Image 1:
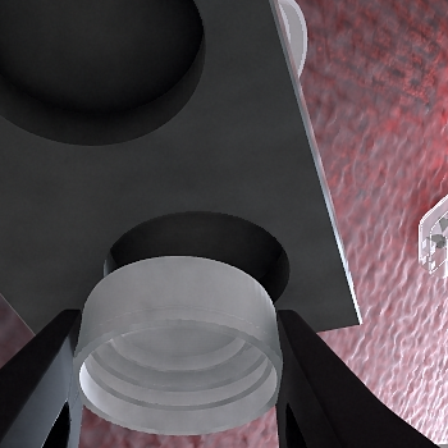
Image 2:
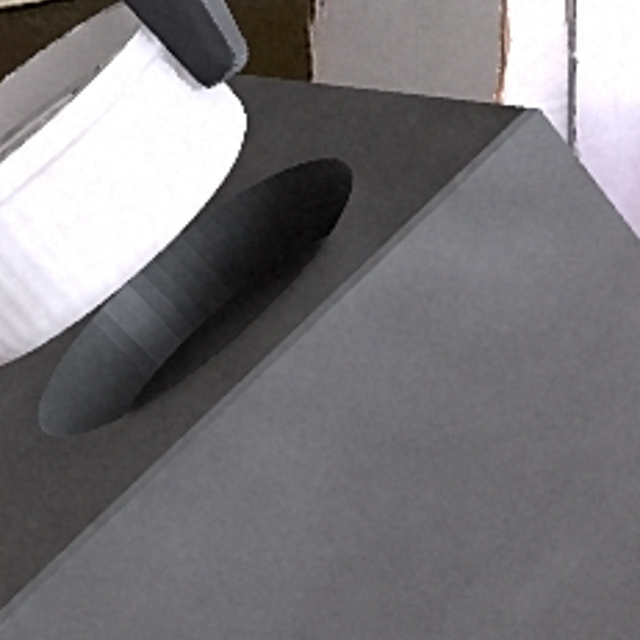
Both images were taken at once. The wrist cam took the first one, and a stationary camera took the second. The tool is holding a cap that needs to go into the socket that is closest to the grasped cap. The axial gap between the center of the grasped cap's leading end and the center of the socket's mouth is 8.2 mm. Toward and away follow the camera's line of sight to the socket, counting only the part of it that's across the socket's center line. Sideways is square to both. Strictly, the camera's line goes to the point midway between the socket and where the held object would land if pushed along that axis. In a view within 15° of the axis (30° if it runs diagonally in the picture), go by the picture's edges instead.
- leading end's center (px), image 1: [179, 312]
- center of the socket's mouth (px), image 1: [196, 276]
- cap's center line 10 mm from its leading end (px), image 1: [178, 363]
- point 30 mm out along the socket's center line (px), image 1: [199, 434]
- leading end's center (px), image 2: [103, 243]
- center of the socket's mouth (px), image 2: [195, 289]
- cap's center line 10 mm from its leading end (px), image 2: [21, 158]
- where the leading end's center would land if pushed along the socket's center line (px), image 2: [167, 310]
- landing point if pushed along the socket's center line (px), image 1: [179, 275]
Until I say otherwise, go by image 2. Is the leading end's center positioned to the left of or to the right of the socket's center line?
left
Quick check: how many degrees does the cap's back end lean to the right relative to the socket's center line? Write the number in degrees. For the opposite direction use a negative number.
0
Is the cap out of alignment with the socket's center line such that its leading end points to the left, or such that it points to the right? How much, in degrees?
0°
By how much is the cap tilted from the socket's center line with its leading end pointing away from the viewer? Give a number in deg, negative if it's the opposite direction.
0
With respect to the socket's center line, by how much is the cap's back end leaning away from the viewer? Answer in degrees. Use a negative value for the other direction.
0
